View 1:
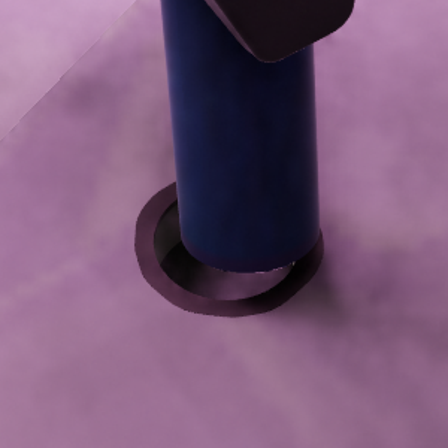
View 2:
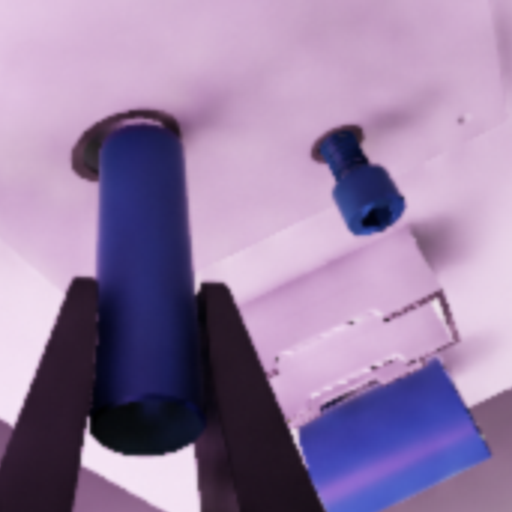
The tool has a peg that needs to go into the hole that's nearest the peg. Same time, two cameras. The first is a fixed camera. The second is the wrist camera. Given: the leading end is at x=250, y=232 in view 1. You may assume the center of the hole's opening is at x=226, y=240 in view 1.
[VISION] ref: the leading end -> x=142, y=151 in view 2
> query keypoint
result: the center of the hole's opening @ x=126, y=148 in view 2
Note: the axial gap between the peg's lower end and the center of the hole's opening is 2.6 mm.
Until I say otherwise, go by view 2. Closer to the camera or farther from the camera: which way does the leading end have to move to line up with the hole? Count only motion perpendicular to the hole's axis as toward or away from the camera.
Farther
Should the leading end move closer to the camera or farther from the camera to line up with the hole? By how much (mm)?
Farther, 1.2 mm
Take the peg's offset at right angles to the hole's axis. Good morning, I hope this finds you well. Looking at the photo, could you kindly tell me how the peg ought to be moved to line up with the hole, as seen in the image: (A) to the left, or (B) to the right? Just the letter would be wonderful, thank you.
A
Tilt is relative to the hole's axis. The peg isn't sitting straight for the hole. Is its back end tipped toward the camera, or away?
Toward
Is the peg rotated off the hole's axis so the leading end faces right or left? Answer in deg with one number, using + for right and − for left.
12
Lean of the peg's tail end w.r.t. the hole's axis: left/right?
Left
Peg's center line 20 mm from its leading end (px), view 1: x=241, y=84
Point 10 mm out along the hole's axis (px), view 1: x=226, y=184
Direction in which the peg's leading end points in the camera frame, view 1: [0.08, 0.88, 0.47]
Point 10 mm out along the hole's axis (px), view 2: x=139, y=192
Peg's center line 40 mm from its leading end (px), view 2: x=147, y=360
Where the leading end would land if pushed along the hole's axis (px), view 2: x=138, y=140
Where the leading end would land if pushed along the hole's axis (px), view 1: x=250, y=246
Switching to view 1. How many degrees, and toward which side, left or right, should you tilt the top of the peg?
3 degrees, right
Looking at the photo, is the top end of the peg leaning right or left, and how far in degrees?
Left, 3°
